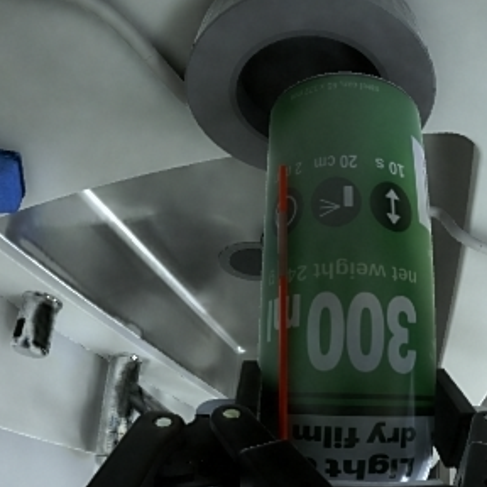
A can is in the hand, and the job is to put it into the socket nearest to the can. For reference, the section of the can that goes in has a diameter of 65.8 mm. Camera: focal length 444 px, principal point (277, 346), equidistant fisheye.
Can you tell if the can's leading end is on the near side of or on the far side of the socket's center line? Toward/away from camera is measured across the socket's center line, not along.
far side
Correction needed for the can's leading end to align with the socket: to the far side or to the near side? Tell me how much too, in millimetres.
4.8 mm to the near side
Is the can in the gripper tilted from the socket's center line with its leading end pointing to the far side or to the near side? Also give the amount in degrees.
13.2° to the near side
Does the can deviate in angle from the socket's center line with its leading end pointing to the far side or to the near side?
near side
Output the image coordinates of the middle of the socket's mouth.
(310, 97)
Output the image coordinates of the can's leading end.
(344, 117)
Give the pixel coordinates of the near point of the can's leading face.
(346, 69)
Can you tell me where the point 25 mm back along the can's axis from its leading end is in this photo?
(346, 163)
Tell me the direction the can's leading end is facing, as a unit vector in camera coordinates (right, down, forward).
[0.04, -0.99, 0.13]
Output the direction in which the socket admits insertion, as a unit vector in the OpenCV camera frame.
[0.06, -0.94, 0.35]
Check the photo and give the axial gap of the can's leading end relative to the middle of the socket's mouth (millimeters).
8.6
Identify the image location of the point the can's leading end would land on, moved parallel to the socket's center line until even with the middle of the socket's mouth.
(344, 105)
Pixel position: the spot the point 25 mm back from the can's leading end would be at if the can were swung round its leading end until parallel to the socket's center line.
(346, 155)
